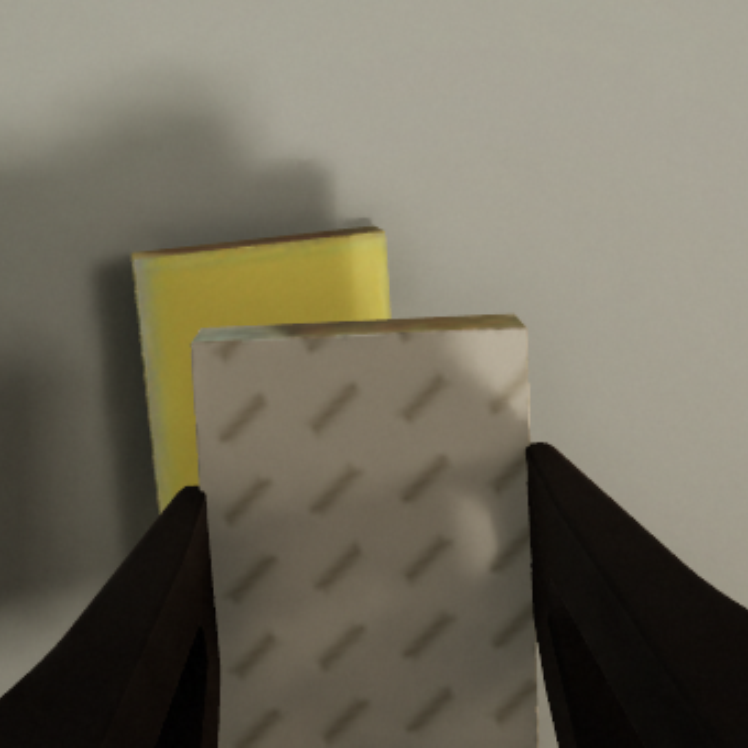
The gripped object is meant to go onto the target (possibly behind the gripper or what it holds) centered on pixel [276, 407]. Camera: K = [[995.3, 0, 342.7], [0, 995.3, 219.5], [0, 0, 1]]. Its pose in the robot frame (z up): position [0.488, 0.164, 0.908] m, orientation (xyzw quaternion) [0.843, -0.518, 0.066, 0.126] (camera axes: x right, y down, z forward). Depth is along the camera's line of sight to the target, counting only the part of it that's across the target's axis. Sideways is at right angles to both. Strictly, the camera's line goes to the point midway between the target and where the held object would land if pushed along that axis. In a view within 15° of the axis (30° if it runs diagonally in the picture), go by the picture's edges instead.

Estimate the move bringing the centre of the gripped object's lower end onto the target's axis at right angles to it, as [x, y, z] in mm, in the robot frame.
[0.3, 4.7, 0.0]
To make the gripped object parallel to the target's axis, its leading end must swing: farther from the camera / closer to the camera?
closer
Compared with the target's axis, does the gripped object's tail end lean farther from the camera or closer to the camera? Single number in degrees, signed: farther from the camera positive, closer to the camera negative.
-9
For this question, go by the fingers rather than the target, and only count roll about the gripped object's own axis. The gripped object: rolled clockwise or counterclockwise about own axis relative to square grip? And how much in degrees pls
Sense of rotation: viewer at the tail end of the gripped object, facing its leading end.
1° clockwise
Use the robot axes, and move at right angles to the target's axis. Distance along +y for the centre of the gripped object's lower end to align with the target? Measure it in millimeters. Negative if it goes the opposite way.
4.7
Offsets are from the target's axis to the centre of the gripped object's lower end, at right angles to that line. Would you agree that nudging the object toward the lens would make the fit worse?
No
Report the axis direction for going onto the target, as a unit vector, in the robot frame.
[0.00, 0.00, -1.00]
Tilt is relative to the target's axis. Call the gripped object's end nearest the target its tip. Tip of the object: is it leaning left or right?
Right.
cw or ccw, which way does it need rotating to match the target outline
ccw
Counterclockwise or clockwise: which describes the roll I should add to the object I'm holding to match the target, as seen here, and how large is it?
Counterclockwise, 2°.
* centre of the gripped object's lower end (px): (367, 530)
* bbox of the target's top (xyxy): [131, 234, 405, 581]
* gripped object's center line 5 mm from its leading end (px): (368, 548)
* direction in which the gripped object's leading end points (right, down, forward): [0.00, -0.10, 0.99]
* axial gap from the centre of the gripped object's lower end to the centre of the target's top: 37.5 mm
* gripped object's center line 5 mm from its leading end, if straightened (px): (379, 549)
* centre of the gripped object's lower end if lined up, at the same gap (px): (334, 514)
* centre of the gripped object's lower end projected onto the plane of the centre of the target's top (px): (302, 421)
